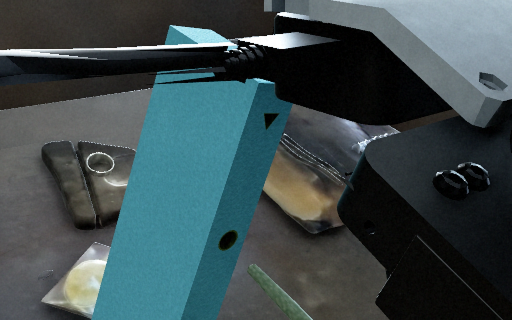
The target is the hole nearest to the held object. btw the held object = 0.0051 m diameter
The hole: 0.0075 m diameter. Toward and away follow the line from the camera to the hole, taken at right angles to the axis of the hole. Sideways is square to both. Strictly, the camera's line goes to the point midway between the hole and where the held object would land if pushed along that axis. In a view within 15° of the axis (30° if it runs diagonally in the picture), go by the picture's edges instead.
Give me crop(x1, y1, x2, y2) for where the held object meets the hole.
crop(190, 200, 310, 320)
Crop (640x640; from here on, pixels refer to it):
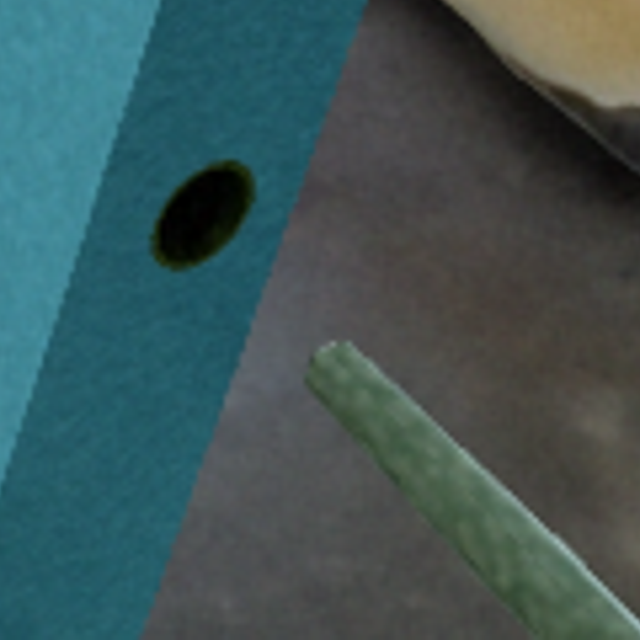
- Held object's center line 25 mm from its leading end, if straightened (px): [582, 598]
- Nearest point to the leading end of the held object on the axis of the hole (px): [330, 331]
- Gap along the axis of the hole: 1.34 cm
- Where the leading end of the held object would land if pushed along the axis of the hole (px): [194, 242]
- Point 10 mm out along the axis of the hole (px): [297, 301]

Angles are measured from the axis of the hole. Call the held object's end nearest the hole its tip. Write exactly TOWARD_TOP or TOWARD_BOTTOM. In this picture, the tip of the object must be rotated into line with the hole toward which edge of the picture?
TOWARD_BOTTOM

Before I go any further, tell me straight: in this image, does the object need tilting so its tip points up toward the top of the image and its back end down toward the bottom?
No
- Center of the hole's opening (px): [203, 215]
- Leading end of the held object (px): [320, 358]
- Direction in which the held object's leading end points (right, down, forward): [-0.61, -0.52, 0.60]

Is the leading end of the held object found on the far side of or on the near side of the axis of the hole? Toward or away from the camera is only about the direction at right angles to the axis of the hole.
Far side

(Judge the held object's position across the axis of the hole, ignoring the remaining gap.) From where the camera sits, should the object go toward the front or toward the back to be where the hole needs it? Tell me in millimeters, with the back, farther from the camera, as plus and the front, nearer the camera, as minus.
-1.3 mm
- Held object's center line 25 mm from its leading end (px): [572, 615]
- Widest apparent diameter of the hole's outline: 113 px
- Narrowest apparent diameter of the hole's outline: 65 px
